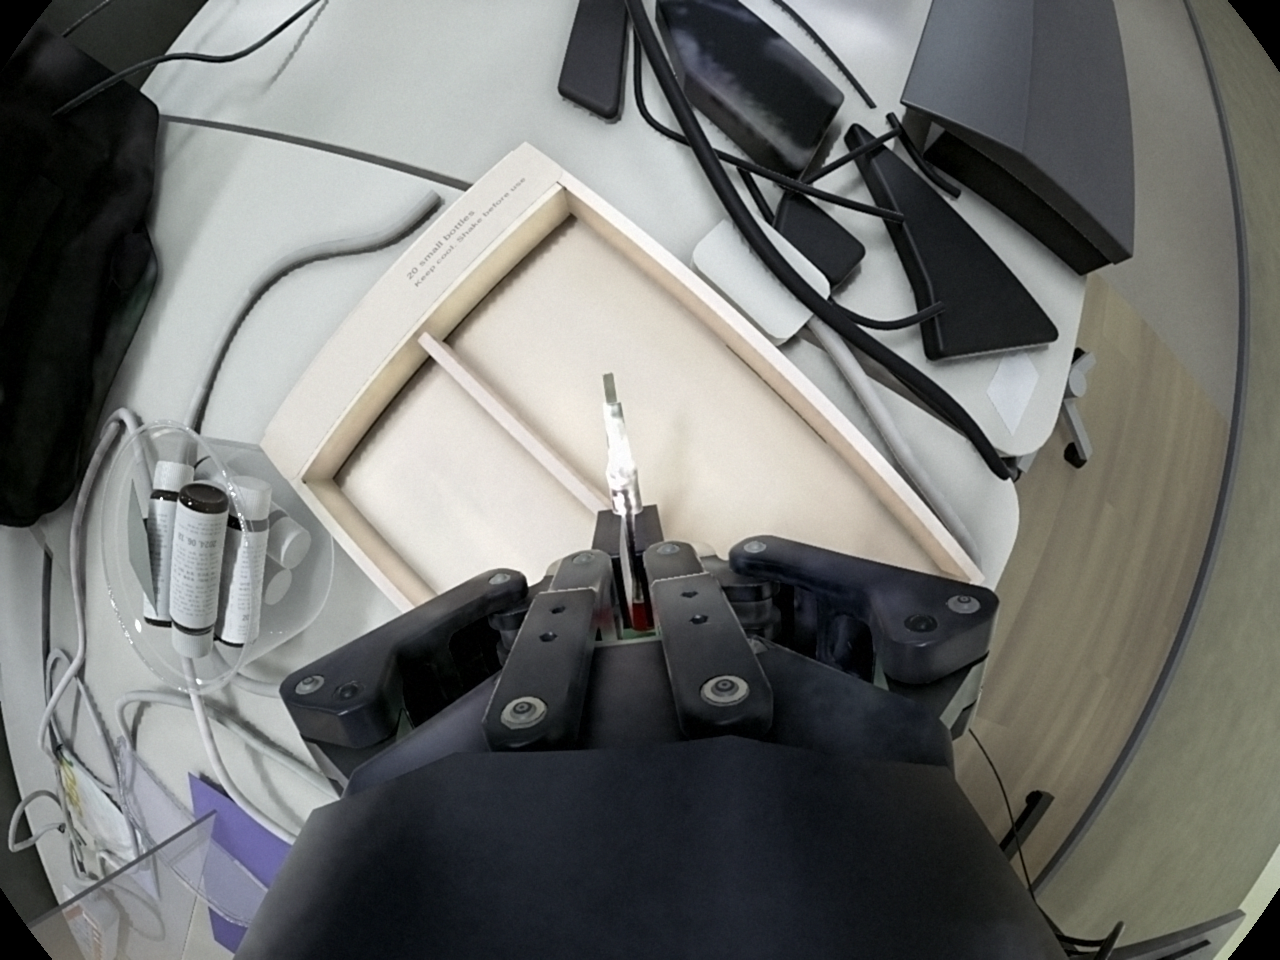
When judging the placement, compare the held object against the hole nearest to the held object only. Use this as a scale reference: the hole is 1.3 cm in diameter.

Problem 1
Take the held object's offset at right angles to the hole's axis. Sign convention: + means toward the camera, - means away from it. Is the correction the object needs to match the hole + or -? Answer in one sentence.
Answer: The correction is +.
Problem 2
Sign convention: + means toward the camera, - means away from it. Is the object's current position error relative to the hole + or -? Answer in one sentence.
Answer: The error is -.
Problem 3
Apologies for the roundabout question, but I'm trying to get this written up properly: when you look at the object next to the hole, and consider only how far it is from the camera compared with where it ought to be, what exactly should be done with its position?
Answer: Move it closer to the camera
